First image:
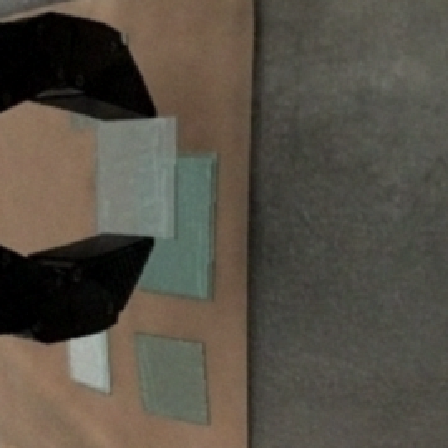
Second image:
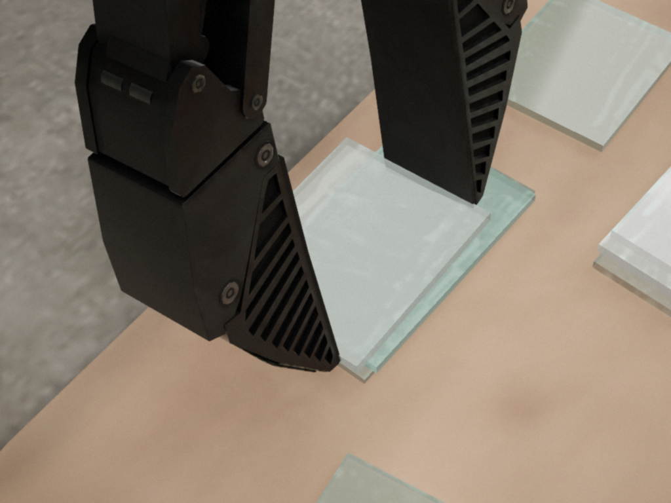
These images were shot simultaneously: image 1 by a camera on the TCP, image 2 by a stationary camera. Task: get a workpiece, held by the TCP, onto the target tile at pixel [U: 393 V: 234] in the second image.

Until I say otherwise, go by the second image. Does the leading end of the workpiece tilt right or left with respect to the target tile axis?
right
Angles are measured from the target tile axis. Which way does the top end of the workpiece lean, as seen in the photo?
Left
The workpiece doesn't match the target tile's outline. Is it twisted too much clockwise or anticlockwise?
anticlockwise
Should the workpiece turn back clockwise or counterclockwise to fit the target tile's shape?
clockwise
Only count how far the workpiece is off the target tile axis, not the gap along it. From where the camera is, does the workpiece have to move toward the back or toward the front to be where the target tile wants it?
back
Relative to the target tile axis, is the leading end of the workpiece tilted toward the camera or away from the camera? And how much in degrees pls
toward, 2 deg
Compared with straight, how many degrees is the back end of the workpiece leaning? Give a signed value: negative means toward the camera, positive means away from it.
+2°
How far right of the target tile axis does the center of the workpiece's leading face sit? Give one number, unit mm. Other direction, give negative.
-10.7
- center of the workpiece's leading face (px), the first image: [135, 177]
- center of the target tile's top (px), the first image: [170, 226]
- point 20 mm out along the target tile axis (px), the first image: [149, 230]
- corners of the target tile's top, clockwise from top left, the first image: [136, 155], [212, 157], [207, 299], [134, 287]
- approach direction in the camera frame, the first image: [0.24, -0.06, 0.97]
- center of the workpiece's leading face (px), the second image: [352, 251]
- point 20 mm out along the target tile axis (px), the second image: [395, 188]
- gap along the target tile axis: 24.6 mm
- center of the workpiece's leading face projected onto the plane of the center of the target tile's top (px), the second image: [352, 306]
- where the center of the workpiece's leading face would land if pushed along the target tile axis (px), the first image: [161, 177]
